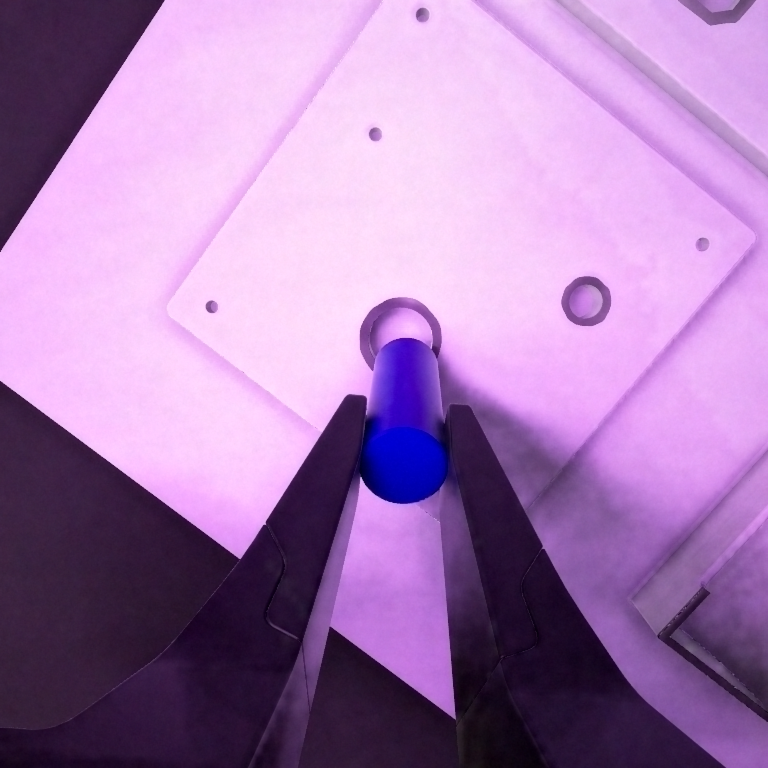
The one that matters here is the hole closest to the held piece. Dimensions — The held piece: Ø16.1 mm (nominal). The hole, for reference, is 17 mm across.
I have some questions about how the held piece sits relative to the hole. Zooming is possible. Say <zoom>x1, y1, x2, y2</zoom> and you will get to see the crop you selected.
<zoom>290, 220, 580, 510</zoom>
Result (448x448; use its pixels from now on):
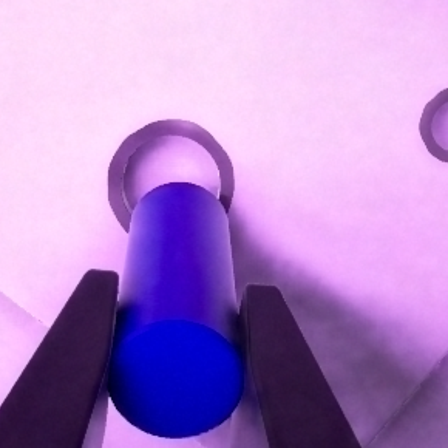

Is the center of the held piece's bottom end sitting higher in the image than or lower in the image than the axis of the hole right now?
Lower

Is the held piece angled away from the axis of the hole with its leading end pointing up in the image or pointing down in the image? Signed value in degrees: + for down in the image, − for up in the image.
-15

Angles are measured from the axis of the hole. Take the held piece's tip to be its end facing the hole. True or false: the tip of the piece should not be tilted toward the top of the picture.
True

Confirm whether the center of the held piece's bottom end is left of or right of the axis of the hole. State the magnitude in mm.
2 mm right

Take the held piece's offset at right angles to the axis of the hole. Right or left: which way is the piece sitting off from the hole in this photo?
right

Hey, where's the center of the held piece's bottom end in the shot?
(179,227)

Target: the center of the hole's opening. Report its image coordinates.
(170,185)

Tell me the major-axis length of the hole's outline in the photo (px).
100

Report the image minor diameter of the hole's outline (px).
98

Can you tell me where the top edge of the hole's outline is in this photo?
(170,134)

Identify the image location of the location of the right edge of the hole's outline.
(221,185)

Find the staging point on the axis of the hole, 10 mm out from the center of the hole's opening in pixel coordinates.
(169,190)

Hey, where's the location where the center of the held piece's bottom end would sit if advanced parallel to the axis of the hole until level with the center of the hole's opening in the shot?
(179,222)
